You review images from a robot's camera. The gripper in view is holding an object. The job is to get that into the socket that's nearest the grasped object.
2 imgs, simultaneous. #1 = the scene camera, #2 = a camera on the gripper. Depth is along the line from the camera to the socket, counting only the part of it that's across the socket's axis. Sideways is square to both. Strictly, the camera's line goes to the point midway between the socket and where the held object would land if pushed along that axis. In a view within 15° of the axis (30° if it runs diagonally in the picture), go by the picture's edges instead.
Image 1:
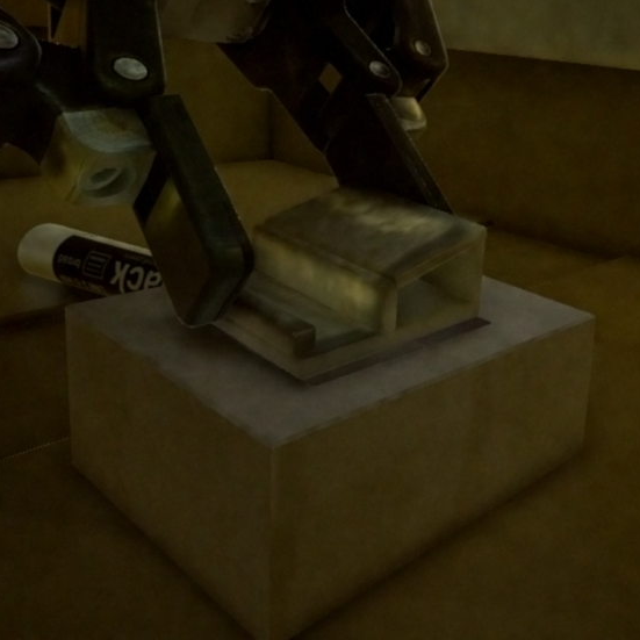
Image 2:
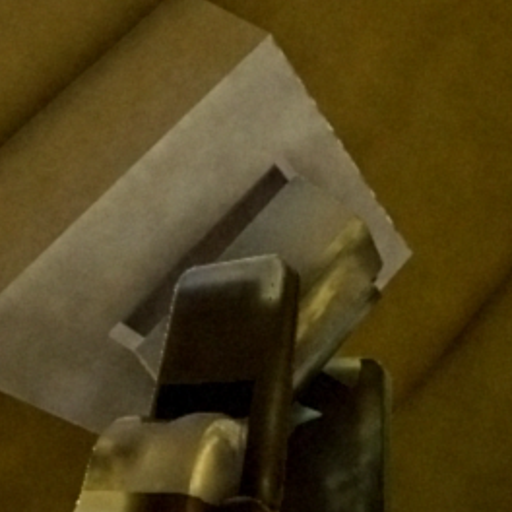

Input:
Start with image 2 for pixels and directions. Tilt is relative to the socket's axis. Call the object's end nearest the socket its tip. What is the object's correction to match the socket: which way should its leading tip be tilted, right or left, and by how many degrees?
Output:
Right, 2 degrees
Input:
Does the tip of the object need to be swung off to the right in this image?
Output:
Yes.
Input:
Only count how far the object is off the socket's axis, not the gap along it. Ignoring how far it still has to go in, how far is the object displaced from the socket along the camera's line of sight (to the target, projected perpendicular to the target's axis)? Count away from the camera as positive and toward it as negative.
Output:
+2.7 mm
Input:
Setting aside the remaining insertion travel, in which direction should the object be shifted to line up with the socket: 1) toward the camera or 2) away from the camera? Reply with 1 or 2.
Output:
1
